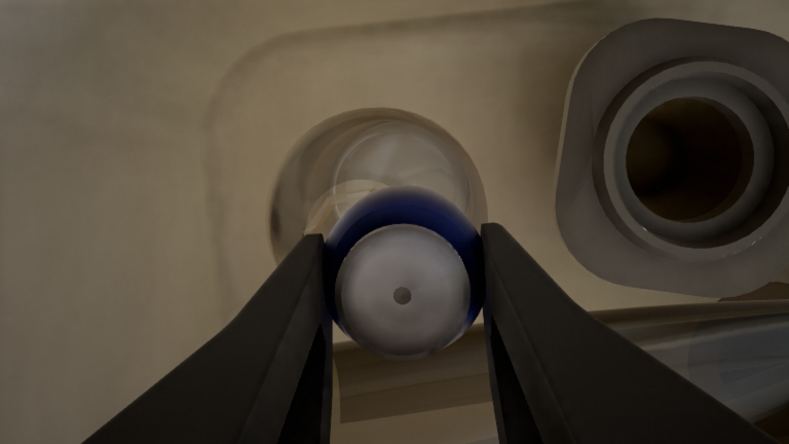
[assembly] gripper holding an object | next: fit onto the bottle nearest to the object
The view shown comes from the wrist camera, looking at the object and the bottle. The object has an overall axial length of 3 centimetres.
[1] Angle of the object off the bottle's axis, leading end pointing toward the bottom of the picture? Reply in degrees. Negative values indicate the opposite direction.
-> 0

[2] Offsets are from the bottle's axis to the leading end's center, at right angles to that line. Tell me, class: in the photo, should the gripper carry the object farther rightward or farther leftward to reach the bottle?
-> It should carry it farther leftward.

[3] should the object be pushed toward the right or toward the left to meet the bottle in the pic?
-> toward the left

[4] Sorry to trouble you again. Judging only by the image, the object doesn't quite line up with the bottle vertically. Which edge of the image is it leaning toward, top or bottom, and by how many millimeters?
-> Bottom, 1 mm

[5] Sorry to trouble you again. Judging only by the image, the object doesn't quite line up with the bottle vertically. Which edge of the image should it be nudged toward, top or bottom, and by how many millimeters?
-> Top, 1 mm

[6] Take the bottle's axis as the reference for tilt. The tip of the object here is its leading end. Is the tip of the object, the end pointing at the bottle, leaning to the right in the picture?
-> No

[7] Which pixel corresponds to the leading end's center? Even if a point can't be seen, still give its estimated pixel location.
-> (404, 262)

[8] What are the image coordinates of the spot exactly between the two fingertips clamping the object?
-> (403, 257)

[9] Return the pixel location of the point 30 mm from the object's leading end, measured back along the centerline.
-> (402, 295)

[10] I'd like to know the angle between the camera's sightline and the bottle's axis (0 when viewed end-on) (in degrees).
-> 9°

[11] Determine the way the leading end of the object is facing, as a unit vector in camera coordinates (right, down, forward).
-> [0.02, -0.10, 0.99]

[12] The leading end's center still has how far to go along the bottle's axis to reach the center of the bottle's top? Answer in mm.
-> Hard to tell from nearly end-on: probably 9 to 25 mm. A side view would help.

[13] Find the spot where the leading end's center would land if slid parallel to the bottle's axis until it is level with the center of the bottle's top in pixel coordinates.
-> (408, 248)

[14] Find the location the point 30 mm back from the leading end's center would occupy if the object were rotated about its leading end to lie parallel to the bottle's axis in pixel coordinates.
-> (396, 294)
